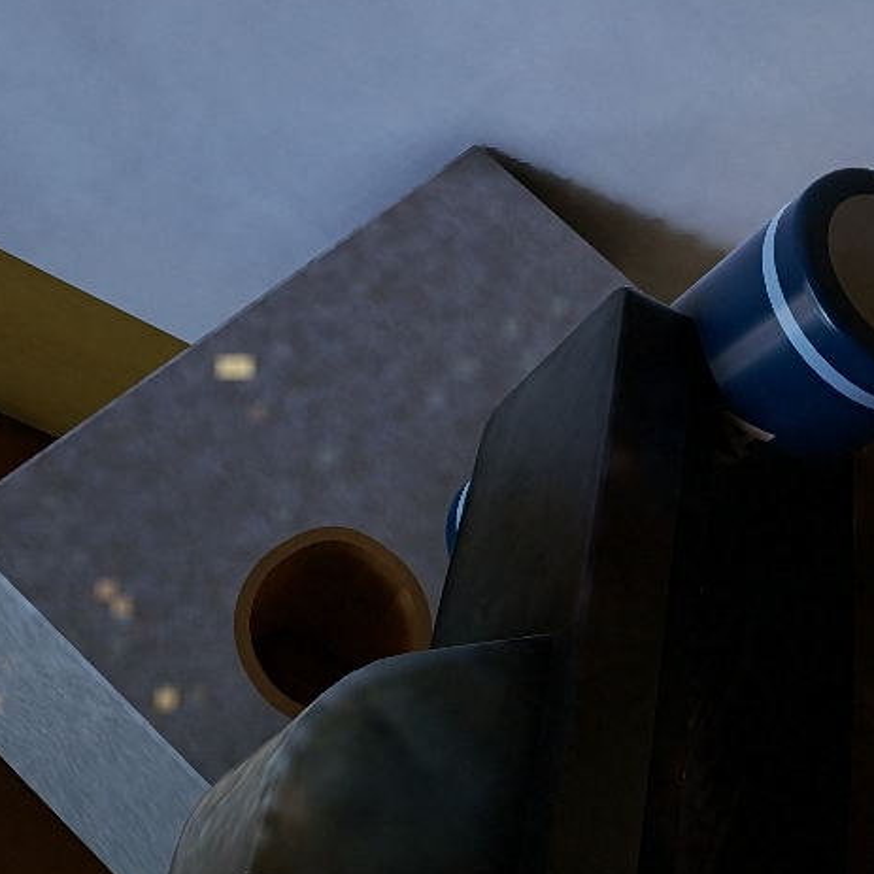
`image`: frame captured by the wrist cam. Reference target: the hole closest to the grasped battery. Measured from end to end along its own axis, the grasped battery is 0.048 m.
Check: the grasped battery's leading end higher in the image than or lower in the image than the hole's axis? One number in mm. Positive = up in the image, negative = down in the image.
-5
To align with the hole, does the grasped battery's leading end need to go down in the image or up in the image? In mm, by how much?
up, 5 mm
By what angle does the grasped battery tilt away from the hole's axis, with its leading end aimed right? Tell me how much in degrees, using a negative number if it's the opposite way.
-8
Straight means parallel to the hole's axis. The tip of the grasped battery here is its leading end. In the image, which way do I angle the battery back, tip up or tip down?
Tip down
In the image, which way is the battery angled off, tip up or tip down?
Tip up
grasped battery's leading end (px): (517, 548)
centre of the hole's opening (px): (336, 623)
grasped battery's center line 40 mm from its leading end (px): (811, 325)
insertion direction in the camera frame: [-0.37, 0.56, 0.74]
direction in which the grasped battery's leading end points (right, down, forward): [-0.49, 0.49, 0.72]
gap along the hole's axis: 32 mm
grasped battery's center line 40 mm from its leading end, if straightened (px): (730, 279)
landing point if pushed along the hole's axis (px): (413, 679)
